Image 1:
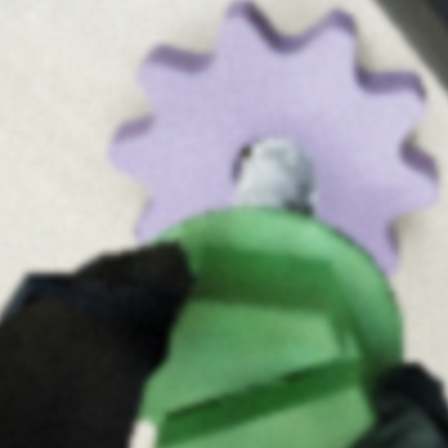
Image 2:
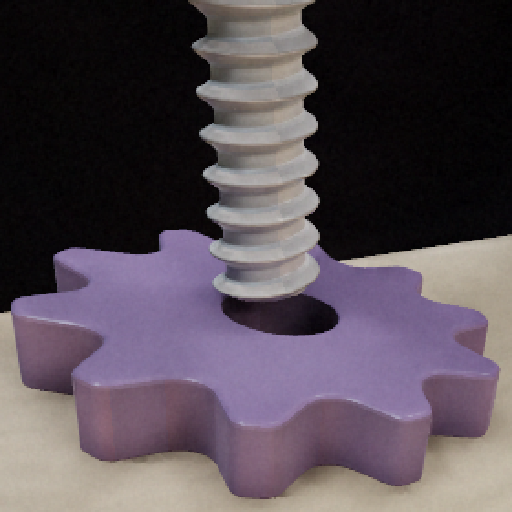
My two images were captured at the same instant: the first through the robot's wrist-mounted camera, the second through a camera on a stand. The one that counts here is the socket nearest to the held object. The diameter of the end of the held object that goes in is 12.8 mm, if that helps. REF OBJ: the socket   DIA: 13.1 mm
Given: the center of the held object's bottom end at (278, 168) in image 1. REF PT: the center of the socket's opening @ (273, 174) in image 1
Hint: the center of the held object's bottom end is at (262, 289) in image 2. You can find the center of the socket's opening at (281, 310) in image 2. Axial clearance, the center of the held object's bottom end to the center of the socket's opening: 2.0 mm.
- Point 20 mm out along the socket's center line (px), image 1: (261, 240)
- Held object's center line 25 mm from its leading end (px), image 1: (266, 244)
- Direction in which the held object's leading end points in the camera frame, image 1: [0.03, -0.38, 0.93]
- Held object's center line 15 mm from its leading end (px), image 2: (255, 154)
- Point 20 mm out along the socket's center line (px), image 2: (288, 132)
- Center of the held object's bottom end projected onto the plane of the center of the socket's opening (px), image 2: (262, 305)
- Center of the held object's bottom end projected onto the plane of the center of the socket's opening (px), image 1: (279, 162)

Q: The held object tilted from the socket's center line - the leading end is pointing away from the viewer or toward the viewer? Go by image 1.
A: Away

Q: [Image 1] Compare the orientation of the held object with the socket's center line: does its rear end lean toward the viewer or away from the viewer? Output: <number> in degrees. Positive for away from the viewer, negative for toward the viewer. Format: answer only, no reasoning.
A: -3.9

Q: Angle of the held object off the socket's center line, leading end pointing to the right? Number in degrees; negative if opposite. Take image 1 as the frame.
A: -0.6

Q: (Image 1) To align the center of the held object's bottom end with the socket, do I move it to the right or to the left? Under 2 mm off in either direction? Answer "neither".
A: neither

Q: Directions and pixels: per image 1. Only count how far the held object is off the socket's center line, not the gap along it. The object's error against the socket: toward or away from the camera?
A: Toward

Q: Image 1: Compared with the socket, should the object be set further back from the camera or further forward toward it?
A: Further back

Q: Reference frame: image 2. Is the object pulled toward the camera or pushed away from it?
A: pushed

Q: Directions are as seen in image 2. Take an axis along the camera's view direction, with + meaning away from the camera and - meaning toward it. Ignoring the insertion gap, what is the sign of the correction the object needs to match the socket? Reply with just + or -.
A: -
